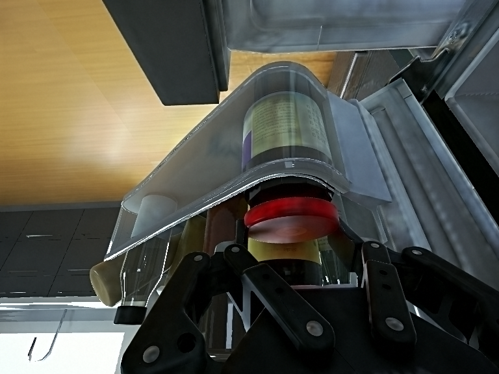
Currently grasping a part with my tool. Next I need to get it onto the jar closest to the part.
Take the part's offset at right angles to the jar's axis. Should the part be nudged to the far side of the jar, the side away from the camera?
No
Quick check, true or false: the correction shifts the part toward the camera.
True
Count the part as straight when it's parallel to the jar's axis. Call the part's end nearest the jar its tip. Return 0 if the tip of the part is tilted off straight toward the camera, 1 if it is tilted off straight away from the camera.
0
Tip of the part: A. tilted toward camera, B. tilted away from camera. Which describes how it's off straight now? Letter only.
A
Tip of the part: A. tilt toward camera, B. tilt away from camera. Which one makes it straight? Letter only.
B
